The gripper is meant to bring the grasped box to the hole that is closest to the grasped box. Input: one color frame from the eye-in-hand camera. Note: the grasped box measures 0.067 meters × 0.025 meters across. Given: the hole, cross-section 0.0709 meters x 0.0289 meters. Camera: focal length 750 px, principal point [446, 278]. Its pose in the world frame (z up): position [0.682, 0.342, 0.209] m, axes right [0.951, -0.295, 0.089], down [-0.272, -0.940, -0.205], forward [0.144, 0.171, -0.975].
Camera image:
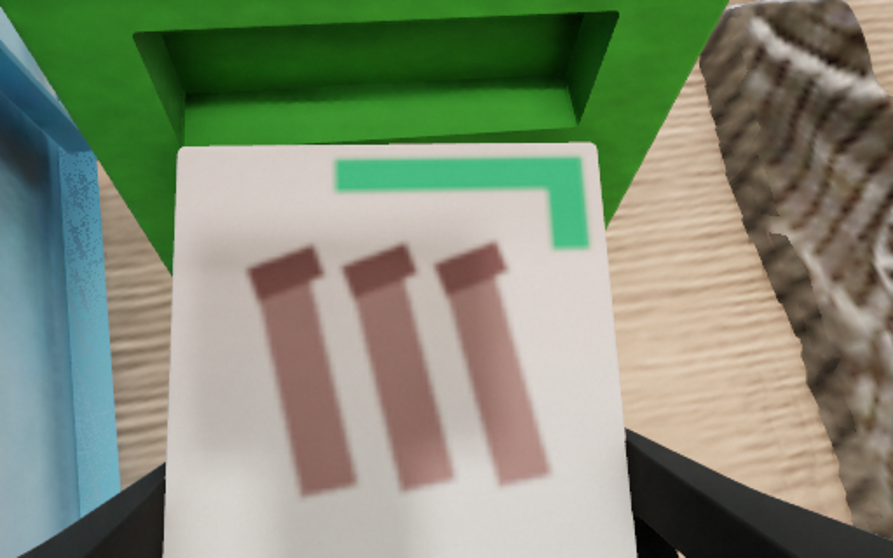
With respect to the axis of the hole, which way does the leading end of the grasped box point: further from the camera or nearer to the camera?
Nearer

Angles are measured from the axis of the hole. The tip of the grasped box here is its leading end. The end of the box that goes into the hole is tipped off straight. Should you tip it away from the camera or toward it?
away

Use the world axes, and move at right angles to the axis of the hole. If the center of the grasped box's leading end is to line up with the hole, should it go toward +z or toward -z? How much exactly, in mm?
+z, 13.9 mm

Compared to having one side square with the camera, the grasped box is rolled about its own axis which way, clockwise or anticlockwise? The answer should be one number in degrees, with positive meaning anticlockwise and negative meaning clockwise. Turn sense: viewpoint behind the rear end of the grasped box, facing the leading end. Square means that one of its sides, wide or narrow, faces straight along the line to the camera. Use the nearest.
-1

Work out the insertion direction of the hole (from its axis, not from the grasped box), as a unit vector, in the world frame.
[0.19, 0.96, -0.22]

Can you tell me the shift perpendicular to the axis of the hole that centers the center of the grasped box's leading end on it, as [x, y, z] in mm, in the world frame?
[0.3, 3.2, 13.9]

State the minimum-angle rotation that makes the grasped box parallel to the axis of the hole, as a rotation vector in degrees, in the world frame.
[-11, 3, 3]

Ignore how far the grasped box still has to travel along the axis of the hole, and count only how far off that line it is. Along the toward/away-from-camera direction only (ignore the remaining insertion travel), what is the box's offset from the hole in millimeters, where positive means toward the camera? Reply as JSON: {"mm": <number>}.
{"mm": -14.3}

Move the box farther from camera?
No
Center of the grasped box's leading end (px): [391, 171]
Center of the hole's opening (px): [385, 86]
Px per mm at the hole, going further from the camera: 4.0
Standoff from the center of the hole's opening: 7.0 mm
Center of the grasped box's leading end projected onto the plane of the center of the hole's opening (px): [388, 138]
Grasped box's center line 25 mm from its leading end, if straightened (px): [405, 301]
